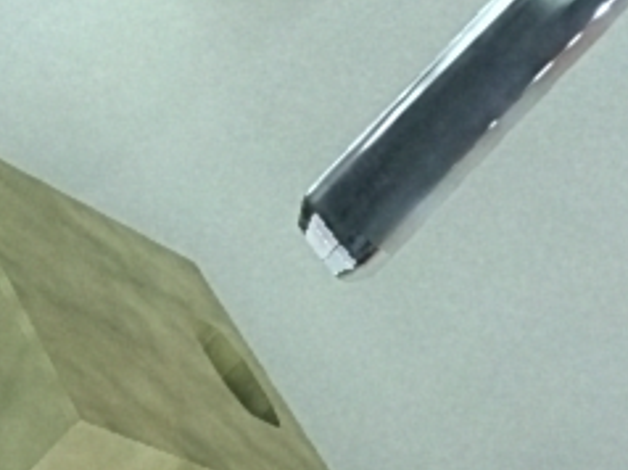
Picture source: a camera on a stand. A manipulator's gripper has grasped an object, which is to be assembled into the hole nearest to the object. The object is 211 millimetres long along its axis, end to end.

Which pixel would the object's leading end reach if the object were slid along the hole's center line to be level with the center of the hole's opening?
(218, 358)
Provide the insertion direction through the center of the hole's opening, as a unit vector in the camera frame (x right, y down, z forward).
[-0.67, 0.70, 0.24]
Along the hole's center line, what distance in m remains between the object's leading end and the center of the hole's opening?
0.0138 m
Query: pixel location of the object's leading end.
(321, 252)
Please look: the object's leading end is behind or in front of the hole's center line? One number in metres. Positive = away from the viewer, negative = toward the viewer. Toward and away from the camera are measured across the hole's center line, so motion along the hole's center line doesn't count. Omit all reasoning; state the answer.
-0.0008
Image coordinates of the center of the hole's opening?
(233, 369)
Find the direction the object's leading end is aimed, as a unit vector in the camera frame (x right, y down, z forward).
[-0.67, 0.70, 0.25]
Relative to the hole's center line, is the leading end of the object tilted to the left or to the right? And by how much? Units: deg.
0.0°
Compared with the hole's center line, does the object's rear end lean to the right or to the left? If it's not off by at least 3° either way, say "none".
none
